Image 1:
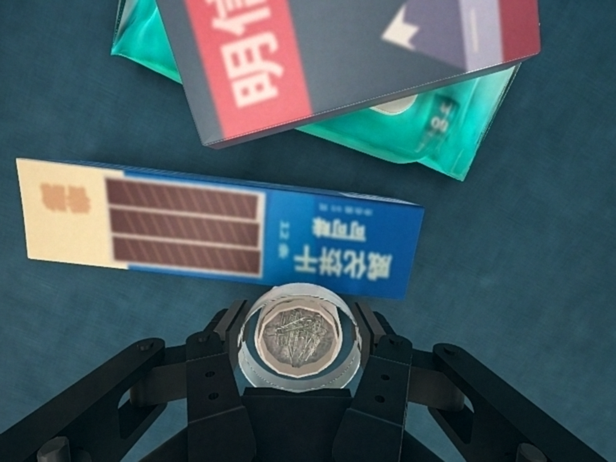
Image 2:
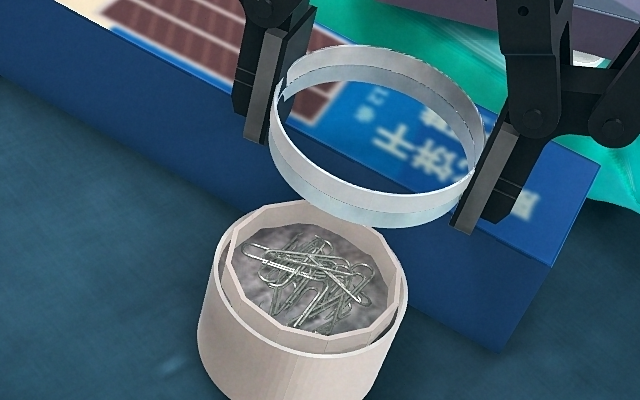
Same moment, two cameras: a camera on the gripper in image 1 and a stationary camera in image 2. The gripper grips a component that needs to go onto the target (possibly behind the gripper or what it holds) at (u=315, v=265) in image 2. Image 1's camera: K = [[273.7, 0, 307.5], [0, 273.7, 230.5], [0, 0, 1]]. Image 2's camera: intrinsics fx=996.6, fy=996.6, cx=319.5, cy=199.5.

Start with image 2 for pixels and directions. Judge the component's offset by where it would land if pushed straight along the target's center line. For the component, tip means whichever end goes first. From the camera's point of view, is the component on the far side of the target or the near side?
The far side
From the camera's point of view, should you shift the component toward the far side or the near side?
The near side
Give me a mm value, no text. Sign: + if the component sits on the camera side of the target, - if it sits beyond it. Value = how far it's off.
-23.4
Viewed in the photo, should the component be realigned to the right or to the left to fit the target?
Left
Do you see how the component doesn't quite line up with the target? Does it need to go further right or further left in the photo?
It needs to go further left.
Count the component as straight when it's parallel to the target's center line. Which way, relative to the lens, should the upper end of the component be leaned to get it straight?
Away from the lens
